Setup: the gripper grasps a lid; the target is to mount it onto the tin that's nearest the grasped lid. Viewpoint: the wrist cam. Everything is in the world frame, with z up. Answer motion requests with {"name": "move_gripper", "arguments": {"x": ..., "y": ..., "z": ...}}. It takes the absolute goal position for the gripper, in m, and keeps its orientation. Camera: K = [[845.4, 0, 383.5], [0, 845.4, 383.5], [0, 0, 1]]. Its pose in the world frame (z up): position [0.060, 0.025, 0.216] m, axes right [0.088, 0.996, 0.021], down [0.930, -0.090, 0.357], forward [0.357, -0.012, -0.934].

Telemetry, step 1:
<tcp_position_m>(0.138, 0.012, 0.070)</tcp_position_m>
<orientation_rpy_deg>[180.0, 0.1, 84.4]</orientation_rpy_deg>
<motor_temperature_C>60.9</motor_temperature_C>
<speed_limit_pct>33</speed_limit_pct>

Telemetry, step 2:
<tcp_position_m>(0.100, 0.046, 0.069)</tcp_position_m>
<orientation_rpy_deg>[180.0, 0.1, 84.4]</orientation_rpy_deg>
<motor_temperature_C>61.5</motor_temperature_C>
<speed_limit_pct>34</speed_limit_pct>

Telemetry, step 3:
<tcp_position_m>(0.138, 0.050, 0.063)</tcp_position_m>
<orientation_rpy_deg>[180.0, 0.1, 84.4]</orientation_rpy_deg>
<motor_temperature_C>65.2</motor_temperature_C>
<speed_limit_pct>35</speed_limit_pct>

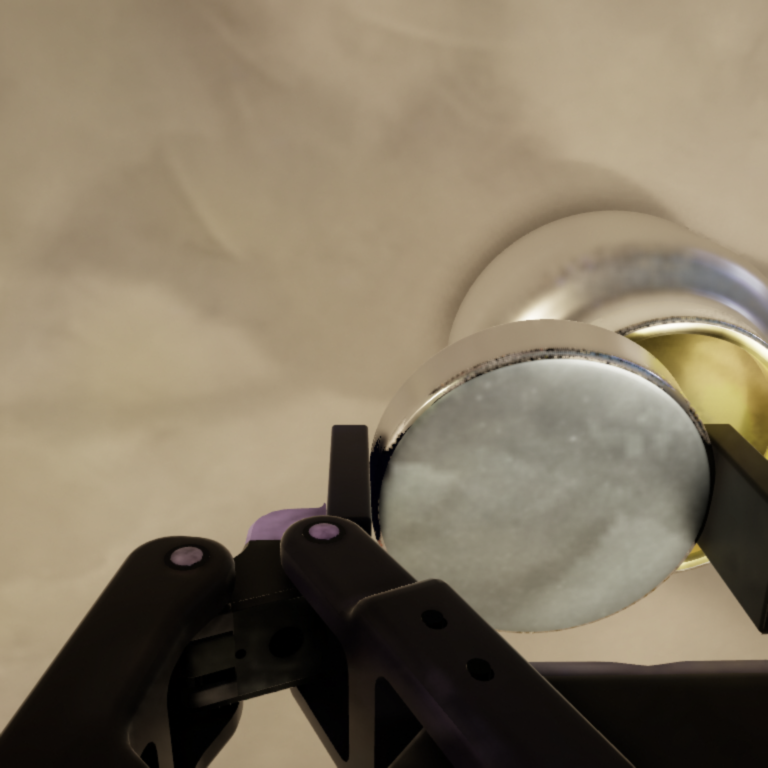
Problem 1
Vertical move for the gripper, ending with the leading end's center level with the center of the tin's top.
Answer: {"name": "move_gripper", "arguments": {"x": 0.138, "y": 0.050, "z": 0.057}}

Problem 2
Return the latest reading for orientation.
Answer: [180.0, 0.1, 84.4]

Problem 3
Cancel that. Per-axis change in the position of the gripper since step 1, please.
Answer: (0.000, 0.038, -0.007)
